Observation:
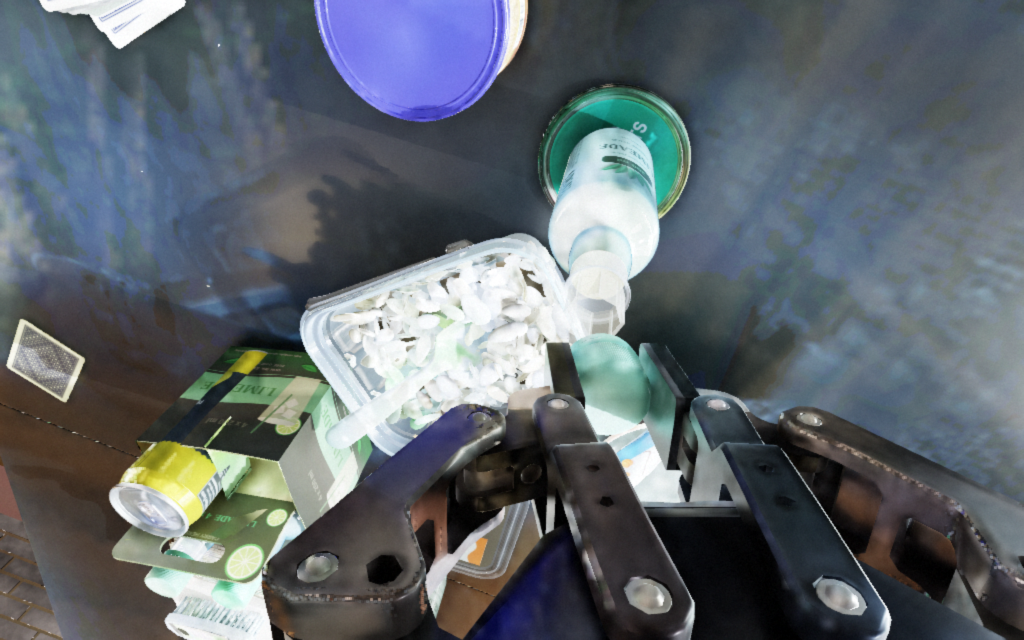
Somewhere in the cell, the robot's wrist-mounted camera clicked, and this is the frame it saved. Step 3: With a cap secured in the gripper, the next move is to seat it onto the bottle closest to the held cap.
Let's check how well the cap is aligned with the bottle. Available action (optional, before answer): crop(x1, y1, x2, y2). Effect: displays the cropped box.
crop(480, 210, 700, 430)
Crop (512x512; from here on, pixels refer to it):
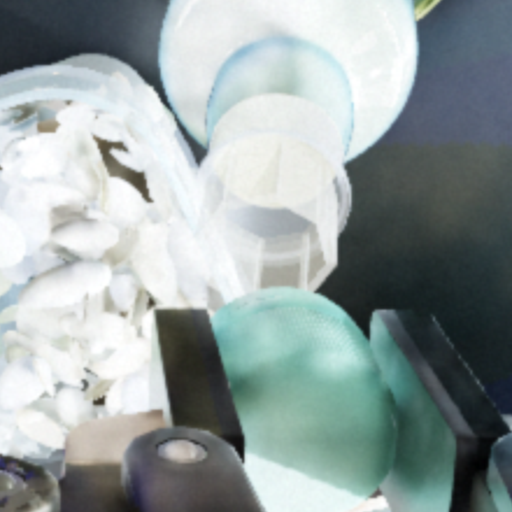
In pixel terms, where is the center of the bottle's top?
(264, 253)
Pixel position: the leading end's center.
(275, 368)
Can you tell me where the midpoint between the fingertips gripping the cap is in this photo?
(281, 375)
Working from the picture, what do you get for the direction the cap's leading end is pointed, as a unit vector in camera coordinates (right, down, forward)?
[-0.01, -0.37, 0.93]
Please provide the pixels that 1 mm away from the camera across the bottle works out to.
5.7
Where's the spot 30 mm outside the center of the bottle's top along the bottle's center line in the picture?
(250, 383)
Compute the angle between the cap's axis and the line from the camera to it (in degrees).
28°
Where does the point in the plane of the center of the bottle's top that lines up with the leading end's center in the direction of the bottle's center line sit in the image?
(281, 306)
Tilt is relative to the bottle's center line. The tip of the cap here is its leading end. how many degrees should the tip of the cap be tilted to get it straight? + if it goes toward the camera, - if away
+13°
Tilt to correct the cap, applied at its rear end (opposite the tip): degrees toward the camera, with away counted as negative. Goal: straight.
-13°
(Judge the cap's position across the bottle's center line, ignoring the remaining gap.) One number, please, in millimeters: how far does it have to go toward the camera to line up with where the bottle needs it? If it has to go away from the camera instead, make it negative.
+9.3 mm
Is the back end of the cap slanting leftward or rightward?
It slants rightward.
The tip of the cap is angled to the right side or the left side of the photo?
It is angled to the left side.
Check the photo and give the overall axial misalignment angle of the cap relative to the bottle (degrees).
17°
